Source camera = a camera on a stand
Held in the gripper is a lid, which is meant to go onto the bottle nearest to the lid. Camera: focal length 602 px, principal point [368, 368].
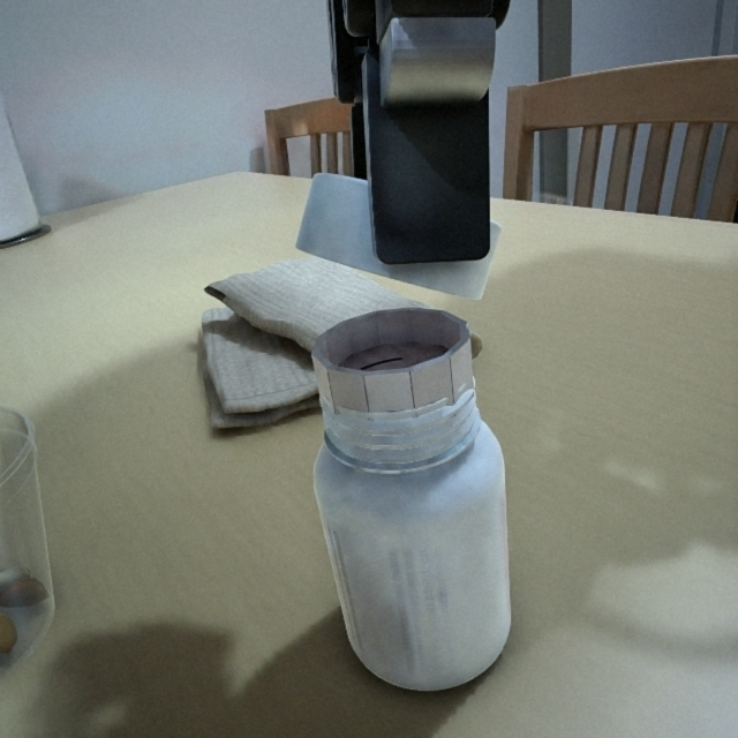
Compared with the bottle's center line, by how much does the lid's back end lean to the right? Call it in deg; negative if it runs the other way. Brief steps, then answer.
Lower end at [388, 273]
10 mm back along its center line: [400, 230]
If it were straight, that would be at [382, 230]
The difference has a component of 17.6 px to the right
At about 4.43 px/mm, that's 17.6 / 4.43 = 4.0 mm
Its back end leans asin(4.0 / 10) = 24° that way, so its lower end points to the left
Answer: 24
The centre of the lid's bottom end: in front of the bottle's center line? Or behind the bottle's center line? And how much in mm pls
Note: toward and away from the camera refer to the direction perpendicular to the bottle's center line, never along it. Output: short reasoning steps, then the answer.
Lower end at [388, 273], bottle at [390, 337]
Gap along the axis ≈ 15.0 mm
Pushed straight on, it lands at [395, 332]
Its miss has a component of 3.8 px away from the viewer
Scale that way ≈ 1.66 px/mm
Offset = 3.8 / 1.66 = 2.3 mm
Answer: 2.3 mm behind
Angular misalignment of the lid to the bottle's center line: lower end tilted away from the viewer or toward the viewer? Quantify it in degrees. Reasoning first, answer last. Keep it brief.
If it were straight, the lid would be seen about 72° from end-on
It's seen about 88° from end-on
Its back end leans 88 - 72 = 16° away from the viewer, so its lower end points toward the viewer
Answer: 16° toward
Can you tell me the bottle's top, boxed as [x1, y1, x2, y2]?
[311, 307, 469, 374]
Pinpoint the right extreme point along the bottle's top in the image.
[470, 326]
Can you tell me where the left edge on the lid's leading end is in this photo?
[295, 247]
